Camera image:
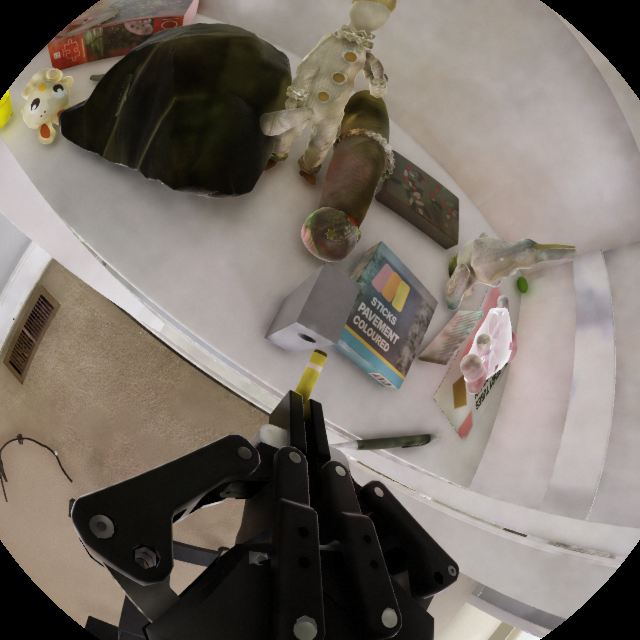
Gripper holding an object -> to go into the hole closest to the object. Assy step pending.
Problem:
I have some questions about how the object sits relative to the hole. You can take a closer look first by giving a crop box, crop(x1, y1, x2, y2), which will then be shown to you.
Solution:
crop(270, 300, 370, 400)
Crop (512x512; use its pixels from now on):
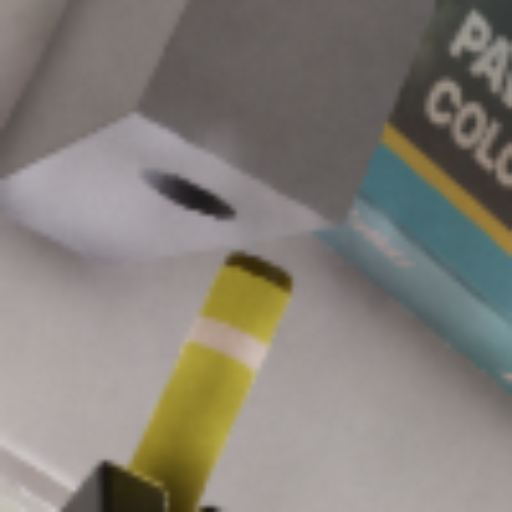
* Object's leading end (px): (262, 266)
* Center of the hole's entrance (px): (187, 195)
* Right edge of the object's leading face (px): (295, 281)
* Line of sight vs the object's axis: 78°
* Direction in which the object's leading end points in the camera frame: [0.40, -0.86, 0.31]
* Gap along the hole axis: 4 mm
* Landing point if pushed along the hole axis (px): (279, 227)
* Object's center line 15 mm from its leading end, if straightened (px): (203, 398)
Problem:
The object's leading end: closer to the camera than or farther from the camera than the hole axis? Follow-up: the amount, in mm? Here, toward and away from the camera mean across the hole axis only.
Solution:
Can't tell exactly from this view: probably between 8 mm closer and 2 mm farther. I'd look again from closer, or from another side.
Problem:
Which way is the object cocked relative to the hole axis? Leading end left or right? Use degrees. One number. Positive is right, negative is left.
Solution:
0
